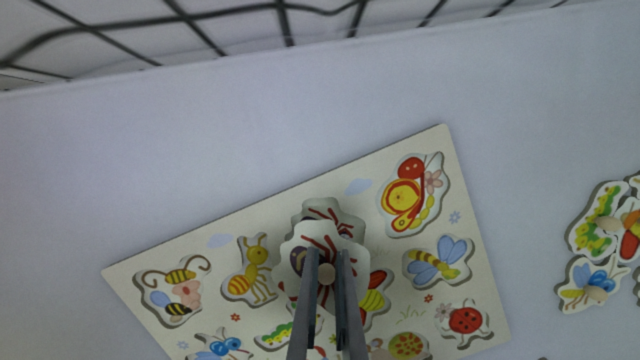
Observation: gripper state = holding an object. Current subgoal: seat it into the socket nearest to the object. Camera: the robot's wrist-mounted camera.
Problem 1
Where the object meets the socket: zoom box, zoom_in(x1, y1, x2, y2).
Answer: zoom_in(240, 150, 440, 350)
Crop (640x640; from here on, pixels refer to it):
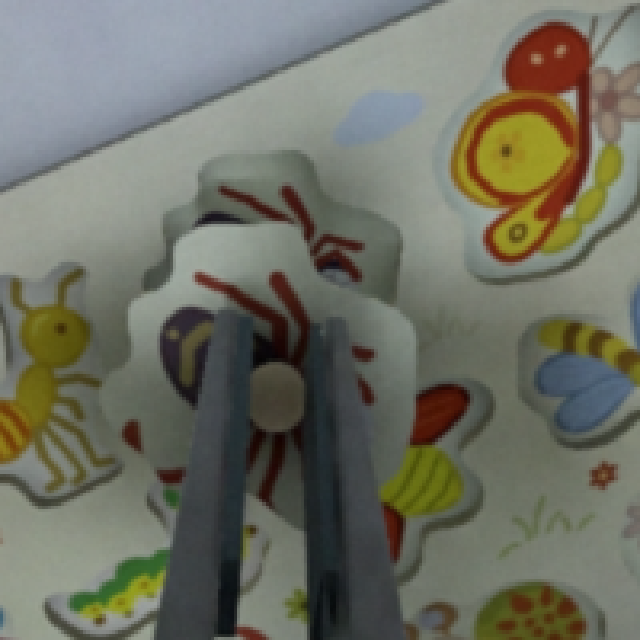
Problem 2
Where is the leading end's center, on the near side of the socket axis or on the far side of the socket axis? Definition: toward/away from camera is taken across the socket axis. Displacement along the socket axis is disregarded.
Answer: Far side
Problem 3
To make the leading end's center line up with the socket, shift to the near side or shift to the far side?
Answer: Near side
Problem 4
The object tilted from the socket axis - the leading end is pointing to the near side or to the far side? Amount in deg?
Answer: Far side, 19°
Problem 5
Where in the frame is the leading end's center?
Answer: (261, 373)
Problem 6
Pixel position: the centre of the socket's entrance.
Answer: (275, 269)
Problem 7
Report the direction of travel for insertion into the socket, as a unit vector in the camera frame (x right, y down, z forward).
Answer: [-0.03, -0.23, 0.97]
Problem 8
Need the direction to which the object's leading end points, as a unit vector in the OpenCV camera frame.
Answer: [-0.01, 0.09, 1.00]
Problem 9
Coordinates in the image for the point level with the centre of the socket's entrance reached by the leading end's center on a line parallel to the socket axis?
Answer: (257, 295)
